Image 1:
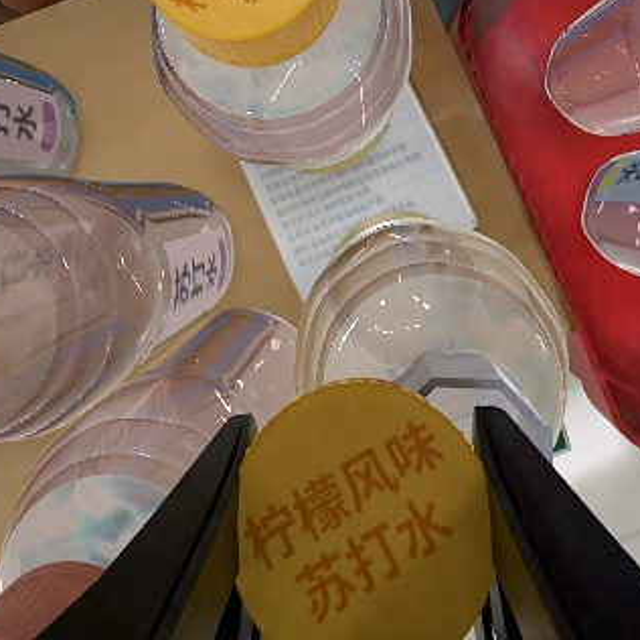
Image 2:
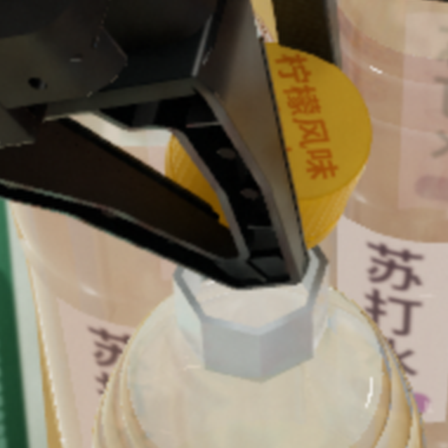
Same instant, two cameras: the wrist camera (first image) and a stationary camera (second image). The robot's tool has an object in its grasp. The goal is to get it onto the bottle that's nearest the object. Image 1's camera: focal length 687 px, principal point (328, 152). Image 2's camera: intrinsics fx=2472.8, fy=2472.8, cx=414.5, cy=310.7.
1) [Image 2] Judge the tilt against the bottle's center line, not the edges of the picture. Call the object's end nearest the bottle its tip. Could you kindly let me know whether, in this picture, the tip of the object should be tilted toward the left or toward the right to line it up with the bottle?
The tip should be tilted toward the right.
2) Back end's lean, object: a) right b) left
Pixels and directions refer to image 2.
a
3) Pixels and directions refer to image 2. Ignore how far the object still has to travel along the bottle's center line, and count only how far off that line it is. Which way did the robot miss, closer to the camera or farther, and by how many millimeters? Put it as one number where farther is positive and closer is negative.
+14.9 mm
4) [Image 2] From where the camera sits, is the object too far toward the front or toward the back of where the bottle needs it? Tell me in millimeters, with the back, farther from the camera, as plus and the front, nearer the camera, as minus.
+14.9 mm
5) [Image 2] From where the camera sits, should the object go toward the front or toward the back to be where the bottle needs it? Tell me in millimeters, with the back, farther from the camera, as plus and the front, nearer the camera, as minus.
-14.9 mm
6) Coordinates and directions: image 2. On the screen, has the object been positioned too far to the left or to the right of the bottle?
It has been positioned too far to the right.
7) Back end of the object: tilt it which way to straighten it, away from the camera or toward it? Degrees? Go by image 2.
Away from the camera, 5°
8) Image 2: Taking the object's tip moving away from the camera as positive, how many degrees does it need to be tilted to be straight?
-5°
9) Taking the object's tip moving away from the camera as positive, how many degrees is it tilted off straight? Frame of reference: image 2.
5°
